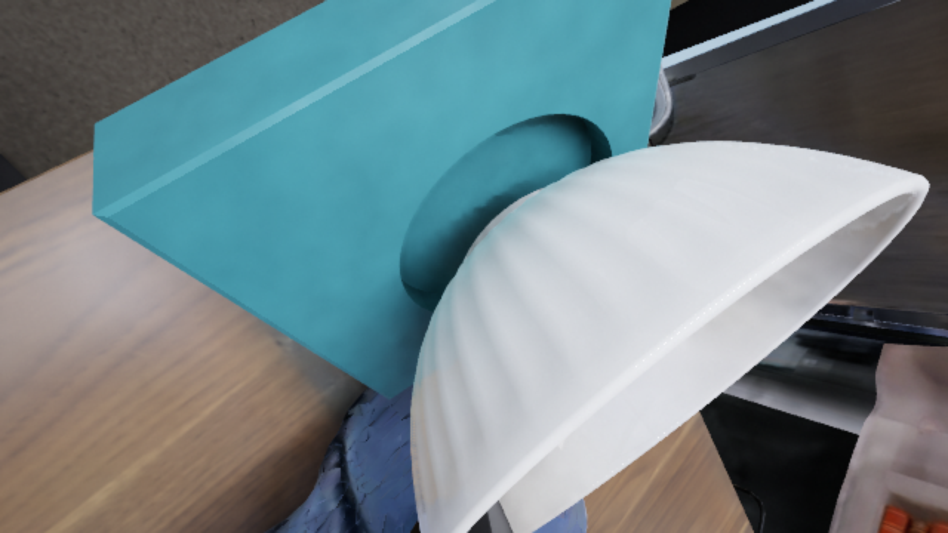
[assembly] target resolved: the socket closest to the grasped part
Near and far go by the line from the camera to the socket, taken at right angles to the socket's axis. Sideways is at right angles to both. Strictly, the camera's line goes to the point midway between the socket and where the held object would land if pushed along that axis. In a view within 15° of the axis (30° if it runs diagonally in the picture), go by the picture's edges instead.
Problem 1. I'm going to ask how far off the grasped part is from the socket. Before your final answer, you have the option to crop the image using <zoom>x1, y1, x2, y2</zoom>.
<zoom>250, 30, 710, 490</zoom>
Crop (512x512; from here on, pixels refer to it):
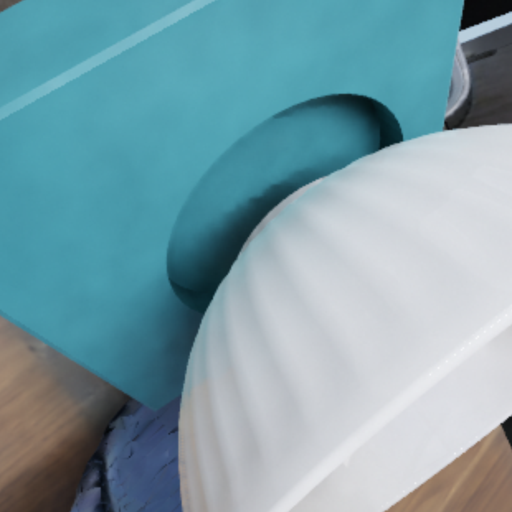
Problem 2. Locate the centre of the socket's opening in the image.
[294, 223]
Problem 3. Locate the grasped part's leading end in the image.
[310, 248]
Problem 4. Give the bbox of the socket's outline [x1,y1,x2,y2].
[167, 93, 403, 316]
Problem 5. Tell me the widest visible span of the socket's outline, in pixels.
283
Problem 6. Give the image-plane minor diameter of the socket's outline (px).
161
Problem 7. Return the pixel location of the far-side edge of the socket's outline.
[333, 269]
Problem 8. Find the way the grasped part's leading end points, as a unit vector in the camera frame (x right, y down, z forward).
[-0.50, -0.66, 0.56]
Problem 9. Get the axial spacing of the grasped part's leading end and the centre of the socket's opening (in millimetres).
2.0
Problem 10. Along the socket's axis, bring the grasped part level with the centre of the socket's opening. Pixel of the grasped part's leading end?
[306, 244]
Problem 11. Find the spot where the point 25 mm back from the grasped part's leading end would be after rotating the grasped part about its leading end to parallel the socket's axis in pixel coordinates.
[360, 305]
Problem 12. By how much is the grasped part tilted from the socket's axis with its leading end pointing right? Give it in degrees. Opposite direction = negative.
-1
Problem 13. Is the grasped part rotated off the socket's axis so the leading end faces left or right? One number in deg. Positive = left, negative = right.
1
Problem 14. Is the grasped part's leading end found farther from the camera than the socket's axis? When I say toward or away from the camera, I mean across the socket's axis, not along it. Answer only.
yes
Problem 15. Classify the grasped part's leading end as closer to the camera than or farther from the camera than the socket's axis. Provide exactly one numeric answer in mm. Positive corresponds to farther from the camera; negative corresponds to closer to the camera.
13.7
